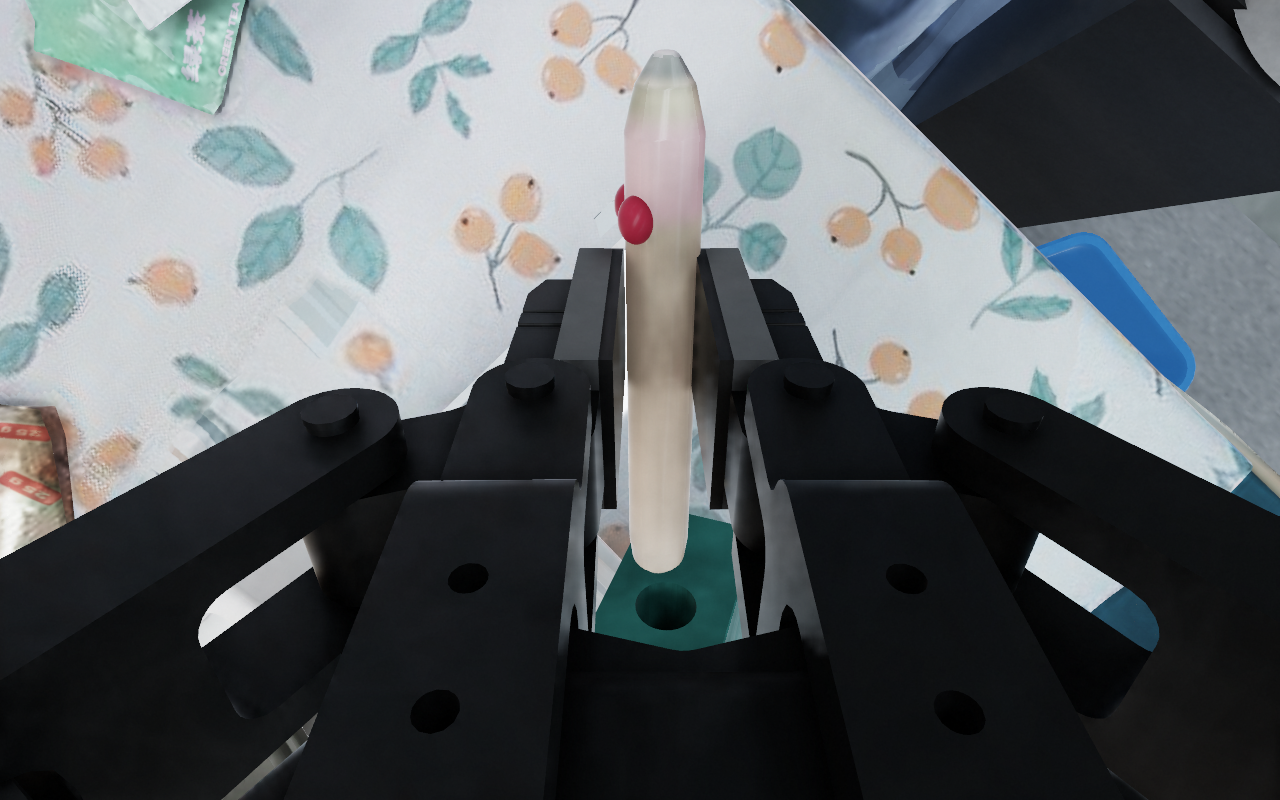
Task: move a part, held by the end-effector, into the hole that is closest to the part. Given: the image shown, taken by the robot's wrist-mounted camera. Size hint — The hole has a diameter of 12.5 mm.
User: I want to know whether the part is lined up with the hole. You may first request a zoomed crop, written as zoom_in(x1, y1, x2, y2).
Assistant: zoom_in(540, 380, 850, 690)
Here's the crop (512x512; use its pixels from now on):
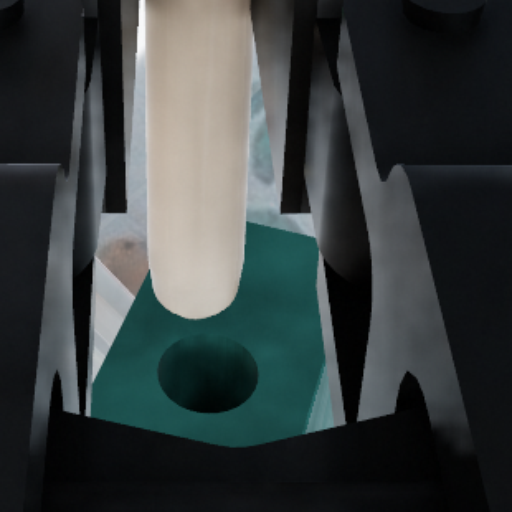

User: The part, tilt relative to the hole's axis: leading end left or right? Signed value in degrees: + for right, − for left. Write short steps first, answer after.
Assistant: Leading end at (195, 304)
30 mm back along its center line: (198, 101)
If it were straight, that would be at (201, 102)
The difference has a component of 3.0 px left
At about 9.41 px/mm, that's 3.0 / 9.41 = 0.3 mm
Its back end leans asin(0.3 / 30) = 1° that way, so its leading end points right
Answer: 1

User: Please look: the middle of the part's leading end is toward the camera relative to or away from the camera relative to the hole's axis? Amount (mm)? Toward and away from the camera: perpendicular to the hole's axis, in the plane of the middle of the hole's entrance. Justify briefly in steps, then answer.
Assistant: Leading end at (195, 304), hole at (207, 372)
Gap along the axis ≈ 10.1 mm
Pushed straight in, it lands at (193, 362)
Its miss has a component of 9.3 px away from the camera
Scale that way ≈ 6.28 px/mm
Offset = 9.3 / 6.28 = 1.5 mm
Answer: away, 1.5 mm

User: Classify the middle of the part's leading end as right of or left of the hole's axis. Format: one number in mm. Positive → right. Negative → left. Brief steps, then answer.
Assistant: Leading end at (195, 304), hole at (207, 372)
Gap along the axis ≈ 10.1 mm
Pushed straight in, it lands at (193, 362)
Its miss has a component of 14.7 px left
Scale that way ≈ 8.06 px/mm
Offset = 14.7 / 8.06 = 1.8 mm
Answer: -1.8
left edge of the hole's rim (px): (157, 369)
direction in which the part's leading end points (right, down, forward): [0.00, 0.84, 0.54]
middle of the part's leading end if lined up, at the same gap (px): (210, 314)
